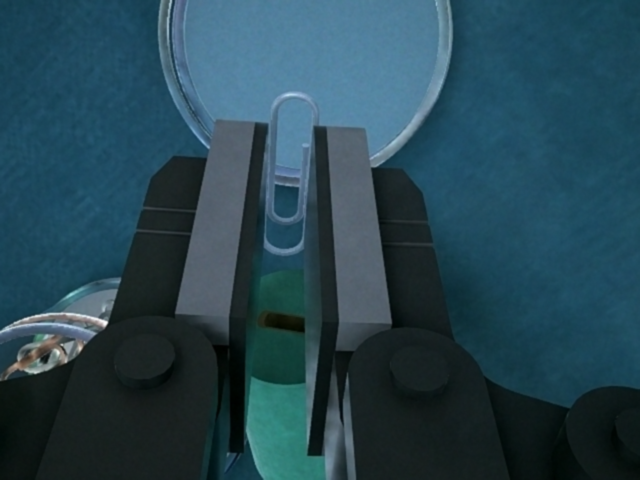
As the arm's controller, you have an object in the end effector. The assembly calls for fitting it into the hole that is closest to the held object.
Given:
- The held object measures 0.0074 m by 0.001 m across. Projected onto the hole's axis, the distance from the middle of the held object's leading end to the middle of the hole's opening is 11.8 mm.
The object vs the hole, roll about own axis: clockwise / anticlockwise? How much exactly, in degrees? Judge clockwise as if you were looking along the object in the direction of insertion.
anticlockwise, 13°
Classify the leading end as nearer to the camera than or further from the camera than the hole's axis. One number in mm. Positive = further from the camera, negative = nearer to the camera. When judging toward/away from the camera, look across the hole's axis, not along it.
4
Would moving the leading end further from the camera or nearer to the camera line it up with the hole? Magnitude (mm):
nearer, 4 mm
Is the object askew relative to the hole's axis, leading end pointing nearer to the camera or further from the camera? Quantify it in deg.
nearer, 5°
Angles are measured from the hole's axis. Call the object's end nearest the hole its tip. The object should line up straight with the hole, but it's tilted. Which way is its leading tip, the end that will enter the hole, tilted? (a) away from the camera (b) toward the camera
b
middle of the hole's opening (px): (292, 323)
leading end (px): (282, 254)
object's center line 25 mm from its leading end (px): (291, 111)
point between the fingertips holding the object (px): (286, 211)
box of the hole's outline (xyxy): [262, 312, 322, 334]
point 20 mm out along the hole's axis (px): (279, 237)
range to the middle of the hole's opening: 12.2 cm
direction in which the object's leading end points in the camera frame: [-0.07, 0.75, 0.65]
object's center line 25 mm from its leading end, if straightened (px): (262, 124)
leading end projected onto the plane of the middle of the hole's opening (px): (290, 302)
